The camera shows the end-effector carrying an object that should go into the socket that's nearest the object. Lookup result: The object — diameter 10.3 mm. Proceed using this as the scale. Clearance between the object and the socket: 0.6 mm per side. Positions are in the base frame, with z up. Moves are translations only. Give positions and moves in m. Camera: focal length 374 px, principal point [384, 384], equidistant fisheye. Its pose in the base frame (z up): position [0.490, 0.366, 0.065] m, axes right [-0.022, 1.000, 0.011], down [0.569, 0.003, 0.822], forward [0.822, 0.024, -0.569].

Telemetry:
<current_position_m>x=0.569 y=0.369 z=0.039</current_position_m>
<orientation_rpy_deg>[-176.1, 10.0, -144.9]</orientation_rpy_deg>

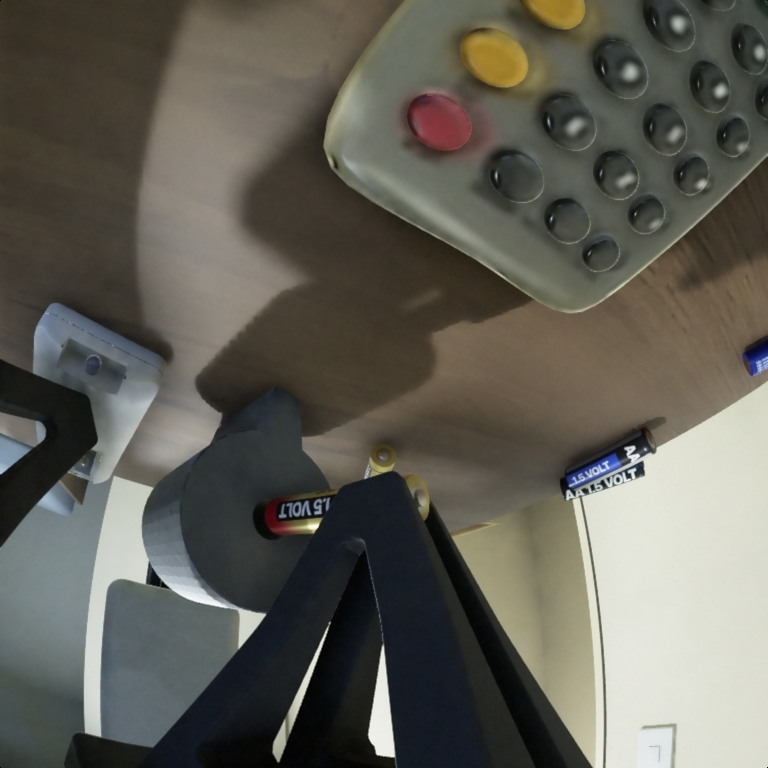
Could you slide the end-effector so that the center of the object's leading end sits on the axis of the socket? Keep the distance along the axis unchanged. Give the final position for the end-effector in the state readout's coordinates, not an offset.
x=0.568 y=0.368 z=0.040
